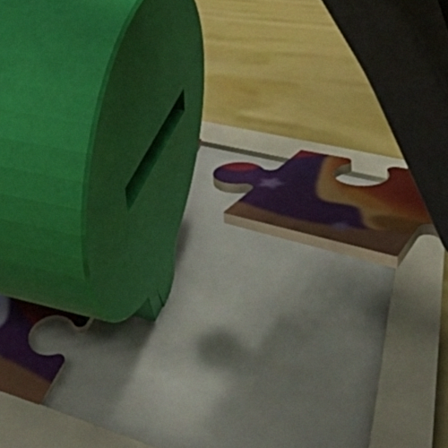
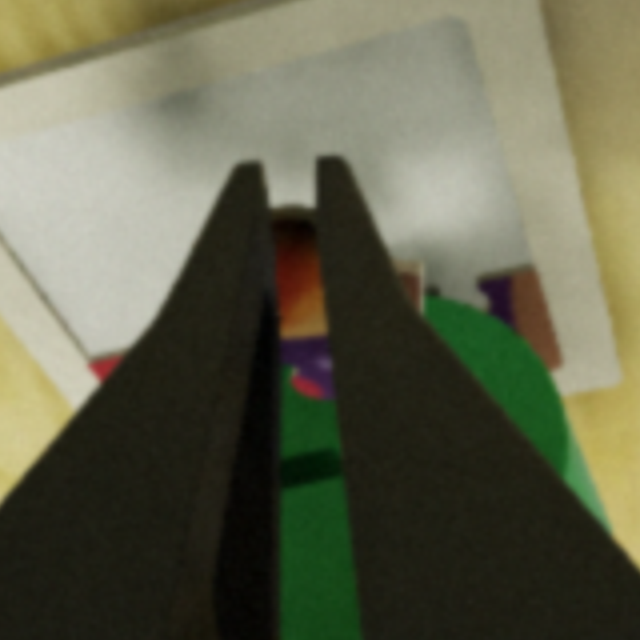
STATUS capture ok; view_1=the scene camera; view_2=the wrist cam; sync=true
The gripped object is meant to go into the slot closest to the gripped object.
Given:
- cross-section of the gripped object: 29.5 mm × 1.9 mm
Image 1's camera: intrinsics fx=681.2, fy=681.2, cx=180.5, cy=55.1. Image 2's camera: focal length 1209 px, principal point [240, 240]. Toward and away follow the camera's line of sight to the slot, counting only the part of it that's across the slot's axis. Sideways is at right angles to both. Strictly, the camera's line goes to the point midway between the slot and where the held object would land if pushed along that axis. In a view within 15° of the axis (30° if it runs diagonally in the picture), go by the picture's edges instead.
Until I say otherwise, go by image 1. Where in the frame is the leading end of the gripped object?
[217, 172]

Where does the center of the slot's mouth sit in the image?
[158, 145]

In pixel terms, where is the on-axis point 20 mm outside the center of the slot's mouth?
[260, 162]

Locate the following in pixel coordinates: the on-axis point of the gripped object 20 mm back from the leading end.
[313, 193]

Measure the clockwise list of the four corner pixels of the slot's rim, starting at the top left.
[183, 87], [184, 110], [127, 214], [124, 188]

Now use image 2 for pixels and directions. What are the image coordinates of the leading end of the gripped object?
[326, 393]

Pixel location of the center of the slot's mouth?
[355, 457]

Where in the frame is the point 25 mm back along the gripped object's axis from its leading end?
[313, 315]

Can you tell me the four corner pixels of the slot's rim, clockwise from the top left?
[257, 463], [456, 418], [460, 450], [257, 495]

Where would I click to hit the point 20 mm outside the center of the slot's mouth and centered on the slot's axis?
[310, 387]

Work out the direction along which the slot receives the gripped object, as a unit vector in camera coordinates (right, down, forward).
[0.39, 0.64, 0.66]

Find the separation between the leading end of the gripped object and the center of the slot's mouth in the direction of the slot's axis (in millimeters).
11.6

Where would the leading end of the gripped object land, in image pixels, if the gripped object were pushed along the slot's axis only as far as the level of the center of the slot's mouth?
[351, 433]

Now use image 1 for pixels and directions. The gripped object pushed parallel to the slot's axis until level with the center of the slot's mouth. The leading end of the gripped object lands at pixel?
[160, 162]

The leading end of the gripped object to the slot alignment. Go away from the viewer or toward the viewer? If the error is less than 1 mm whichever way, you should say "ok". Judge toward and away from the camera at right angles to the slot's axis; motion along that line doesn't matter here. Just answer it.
Toward

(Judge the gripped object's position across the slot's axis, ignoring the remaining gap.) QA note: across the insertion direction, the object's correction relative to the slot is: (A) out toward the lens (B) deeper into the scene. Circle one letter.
A

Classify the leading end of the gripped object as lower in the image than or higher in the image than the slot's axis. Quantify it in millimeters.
3.2 mm lower

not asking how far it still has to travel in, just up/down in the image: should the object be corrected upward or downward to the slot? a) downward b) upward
b

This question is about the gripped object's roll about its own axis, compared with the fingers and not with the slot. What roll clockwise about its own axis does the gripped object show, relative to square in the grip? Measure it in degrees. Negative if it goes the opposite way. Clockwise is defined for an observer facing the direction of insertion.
11

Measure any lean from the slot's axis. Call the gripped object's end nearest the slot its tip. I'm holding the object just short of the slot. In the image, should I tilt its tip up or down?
Down

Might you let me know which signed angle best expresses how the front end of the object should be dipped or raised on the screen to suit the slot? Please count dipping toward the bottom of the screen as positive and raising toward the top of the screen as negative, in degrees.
+2°

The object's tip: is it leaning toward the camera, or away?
away

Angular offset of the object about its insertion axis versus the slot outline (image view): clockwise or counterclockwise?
clockwise

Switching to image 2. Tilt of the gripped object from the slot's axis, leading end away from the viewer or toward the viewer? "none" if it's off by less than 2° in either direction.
Away

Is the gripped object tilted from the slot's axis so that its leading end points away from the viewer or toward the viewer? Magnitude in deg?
16° away
